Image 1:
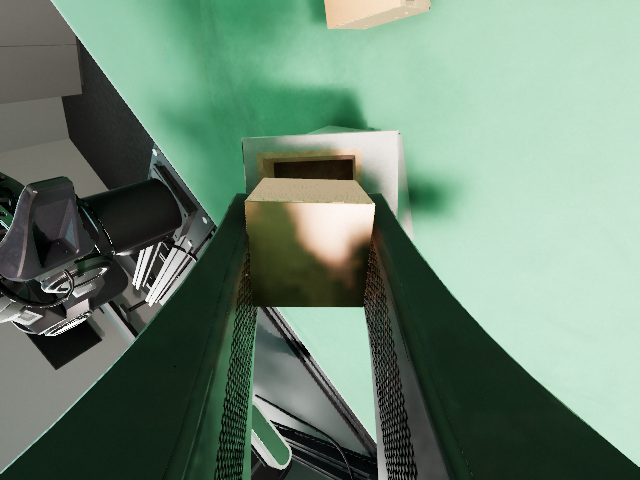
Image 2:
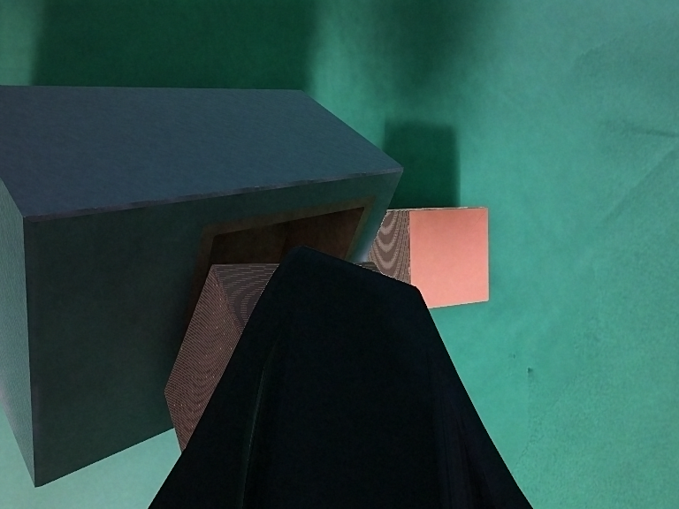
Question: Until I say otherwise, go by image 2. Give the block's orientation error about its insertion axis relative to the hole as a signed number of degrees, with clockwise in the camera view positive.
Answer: 4.4°
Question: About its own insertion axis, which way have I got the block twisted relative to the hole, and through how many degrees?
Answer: Clockwise, through 4.4 degrees.
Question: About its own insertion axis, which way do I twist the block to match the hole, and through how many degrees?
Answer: Counterclockwise, through 4.4 degrees.
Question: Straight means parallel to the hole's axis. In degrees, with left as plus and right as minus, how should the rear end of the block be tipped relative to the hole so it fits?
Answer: -12.4°
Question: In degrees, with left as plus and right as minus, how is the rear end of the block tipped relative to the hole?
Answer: +12.4°
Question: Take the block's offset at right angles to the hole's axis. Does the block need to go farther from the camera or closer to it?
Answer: Farther from the camera, by 4 mm.
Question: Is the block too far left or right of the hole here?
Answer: left
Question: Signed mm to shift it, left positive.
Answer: -5 mm
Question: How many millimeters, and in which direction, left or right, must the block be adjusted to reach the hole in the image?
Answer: 5 mm, right
